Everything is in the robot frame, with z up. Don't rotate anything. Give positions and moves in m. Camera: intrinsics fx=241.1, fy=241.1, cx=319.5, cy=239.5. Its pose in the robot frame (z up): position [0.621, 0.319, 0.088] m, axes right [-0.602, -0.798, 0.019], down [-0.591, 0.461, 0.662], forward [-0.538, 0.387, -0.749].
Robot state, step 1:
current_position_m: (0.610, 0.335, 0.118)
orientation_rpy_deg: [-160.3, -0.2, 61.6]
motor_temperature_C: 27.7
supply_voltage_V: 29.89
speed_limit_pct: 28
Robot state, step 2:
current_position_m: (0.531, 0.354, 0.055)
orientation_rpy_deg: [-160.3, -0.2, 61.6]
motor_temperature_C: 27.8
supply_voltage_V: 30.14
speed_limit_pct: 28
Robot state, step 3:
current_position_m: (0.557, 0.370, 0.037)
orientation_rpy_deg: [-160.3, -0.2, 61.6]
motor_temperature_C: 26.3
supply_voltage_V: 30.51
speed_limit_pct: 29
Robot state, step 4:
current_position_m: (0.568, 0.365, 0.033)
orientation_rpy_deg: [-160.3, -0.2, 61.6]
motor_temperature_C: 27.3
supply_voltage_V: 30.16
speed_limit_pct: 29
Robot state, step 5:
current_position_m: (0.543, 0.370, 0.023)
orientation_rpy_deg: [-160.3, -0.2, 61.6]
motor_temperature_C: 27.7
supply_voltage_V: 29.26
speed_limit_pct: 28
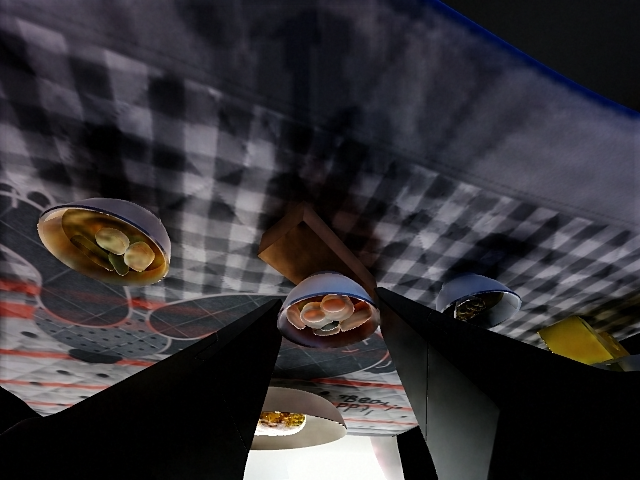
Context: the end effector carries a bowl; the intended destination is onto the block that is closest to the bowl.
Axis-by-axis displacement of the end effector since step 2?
(0.012, 0.016, -0.032)
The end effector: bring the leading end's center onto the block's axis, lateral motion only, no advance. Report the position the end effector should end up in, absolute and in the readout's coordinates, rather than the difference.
(0.545, 0.368, 0.023)
